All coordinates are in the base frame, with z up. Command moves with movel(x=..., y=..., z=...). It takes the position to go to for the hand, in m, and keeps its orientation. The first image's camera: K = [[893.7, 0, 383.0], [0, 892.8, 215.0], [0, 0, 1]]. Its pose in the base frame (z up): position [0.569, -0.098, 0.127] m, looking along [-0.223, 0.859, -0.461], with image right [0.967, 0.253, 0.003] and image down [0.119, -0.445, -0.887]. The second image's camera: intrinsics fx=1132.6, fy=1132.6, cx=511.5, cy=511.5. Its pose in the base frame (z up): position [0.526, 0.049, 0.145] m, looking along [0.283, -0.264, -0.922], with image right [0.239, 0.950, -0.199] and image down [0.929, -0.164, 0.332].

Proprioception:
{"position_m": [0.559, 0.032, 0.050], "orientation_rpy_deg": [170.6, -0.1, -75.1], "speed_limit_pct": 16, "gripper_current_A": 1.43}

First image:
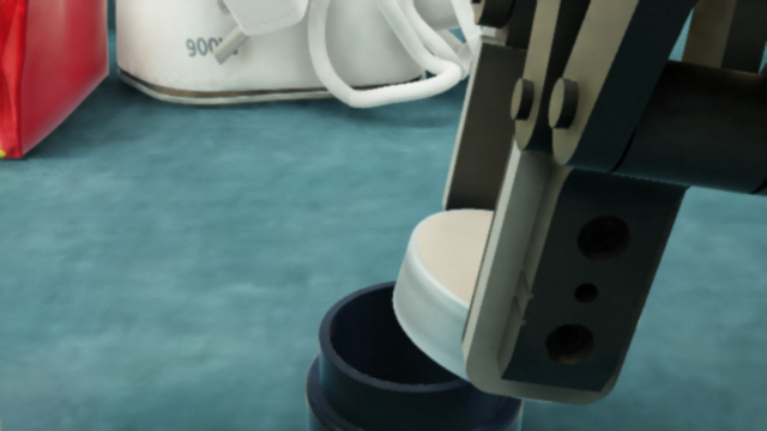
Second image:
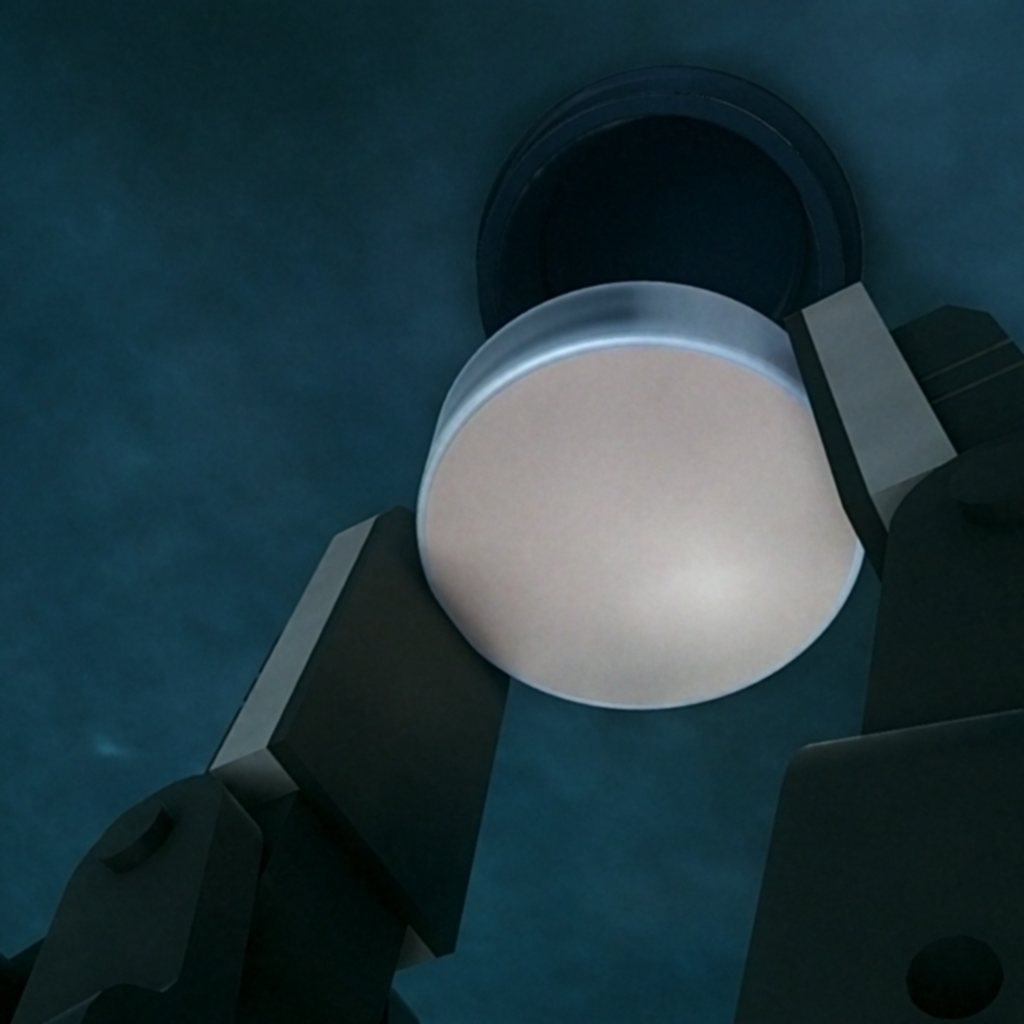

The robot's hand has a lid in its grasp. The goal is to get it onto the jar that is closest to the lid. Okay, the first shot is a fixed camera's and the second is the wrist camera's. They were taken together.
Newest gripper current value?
1.43 A
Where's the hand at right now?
[0.559, 0.032, 0.050]
